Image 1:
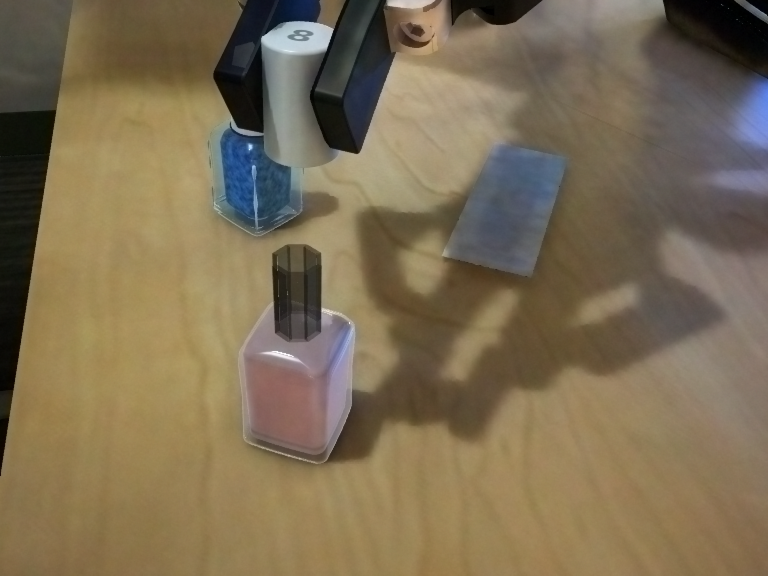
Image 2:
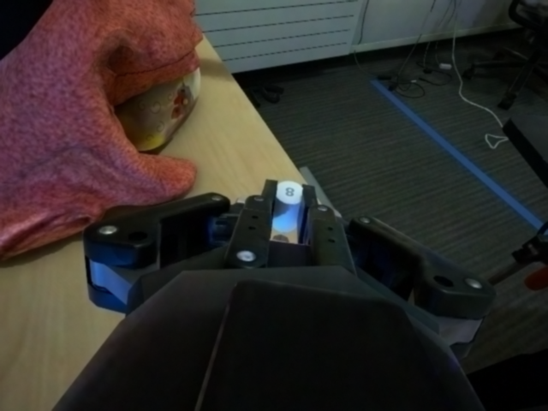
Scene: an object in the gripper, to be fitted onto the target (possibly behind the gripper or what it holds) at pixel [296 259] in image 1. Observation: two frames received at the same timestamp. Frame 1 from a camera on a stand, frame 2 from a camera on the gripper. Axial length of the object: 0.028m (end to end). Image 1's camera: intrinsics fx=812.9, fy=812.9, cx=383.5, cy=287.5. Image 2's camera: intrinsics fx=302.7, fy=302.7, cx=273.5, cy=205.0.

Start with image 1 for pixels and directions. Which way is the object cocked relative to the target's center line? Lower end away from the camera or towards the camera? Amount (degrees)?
Towards, 1°
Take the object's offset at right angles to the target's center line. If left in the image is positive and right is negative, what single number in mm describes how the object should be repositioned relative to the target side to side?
+1.6 mm
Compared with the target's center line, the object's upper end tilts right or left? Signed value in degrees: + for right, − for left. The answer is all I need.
0
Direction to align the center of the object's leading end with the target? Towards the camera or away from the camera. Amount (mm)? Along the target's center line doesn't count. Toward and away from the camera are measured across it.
Towards, 2.6 mm
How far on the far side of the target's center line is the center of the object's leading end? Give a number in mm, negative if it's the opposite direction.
2.6
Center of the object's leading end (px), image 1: (302, 148)
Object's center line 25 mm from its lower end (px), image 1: (301, 46)
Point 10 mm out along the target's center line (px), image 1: (296, 227)
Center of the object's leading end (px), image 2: (283, 220)
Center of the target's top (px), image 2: (280, 242)
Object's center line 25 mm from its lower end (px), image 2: (289, 194)
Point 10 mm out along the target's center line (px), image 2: (281, 234)
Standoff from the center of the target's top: 31.1 mm
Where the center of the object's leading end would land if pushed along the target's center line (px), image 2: (279, 245)
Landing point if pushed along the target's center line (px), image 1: (302, 252)
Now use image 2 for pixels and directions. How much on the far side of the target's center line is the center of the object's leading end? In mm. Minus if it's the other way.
-3.0
